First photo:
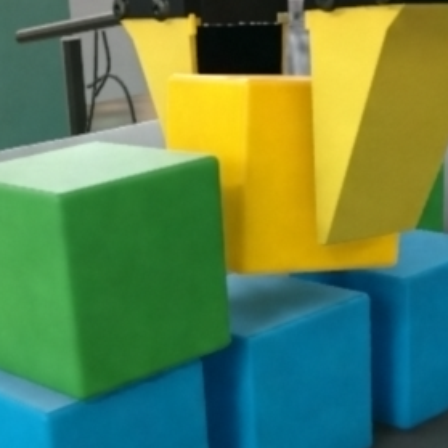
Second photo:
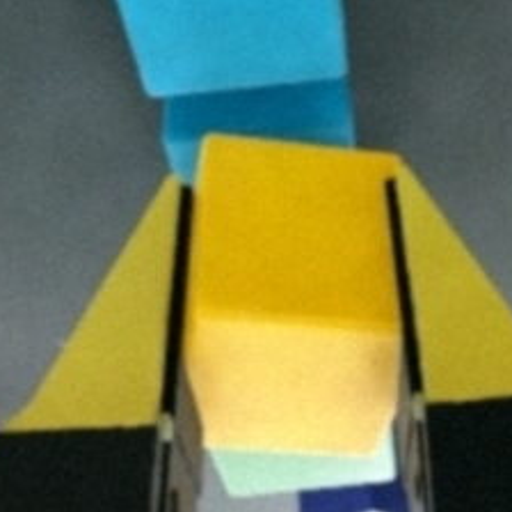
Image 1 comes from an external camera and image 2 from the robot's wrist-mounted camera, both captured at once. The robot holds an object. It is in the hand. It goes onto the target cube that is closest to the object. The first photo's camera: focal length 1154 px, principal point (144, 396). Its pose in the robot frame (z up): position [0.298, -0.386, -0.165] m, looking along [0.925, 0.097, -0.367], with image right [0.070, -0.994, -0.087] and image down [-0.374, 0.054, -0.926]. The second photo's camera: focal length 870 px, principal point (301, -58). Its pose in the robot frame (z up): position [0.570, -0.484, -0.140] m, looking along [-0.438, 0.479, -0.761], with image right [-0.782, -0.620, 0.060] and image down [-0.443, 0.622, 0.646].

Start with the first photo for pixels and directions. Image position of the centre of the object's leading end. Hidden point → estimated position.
(276, 256)

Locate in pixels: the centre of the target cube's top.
(249, 299)

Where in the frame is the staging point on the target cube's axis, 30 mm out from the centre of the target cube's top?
(239, 126)

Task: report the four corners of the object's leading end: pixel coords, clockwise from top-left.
(162, 246), (308, 239), (399, 267), (237, 276)

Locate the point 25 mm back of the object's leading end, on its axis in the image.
(283, 107)

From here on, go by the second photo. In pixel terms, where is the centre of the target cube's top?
(267, 185)

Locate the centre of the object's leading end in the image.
(286, 208)

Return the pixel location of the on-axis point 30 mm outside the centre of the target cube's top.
(274, 368)

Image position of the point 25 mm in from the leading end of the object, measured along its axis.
(291, 357)

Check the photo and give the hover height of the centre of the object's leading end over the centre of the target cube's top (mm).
7 mm

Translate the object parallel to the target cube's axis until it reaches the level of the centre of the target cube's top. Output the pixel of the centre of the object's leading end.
(284, 169)

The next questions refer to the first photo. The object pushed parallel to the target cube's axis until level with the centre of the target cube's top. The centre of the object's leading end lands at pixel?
(277, 297)

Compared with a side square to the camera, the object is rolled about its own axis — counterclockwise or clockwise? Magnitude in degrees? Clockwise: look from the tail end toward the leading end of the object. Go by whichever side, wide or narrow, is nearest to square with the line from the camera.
counterclockwise, 29.0°

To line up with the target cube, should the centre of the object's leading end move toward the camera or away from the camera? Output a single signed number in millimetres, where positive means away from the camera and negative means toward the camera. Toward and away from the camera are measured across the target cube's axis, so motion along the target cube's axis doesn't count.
0

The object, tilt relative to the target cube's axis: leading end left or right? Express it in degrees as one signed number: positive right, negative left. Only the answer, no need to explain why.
-5.6

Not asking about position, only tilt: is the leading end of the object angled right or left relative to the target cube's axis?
left

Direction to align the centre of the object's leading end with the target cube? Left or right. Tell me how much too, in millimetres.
left, 5 mm

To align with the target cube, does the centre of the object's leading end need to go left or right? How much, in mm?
left, 5 mm

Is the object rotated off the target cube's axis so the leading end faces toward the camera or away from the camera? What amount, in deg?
toward, 5.5°

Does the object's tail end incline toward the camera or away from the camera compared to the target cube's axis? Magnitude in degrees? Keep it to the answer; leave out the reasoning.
away, 5.5°

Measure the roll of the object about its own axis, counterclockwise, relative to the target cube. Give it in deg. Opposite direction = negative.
-17.1

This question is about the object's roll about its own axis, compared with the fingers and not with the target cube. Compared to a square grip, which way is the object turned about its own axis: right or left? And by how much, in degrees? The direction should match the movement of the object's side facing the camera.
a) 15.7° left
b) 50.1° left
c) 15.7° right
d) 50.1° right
a

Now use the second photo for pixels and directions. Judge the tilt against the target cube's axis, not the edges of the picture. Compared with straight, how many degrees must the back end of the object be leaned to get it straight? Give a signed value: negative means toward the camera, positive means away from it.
+7.8°

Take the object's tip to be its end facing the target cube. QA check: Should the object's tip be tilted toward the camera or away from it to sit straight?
The tip should be tilted 7.8° toward the camera.
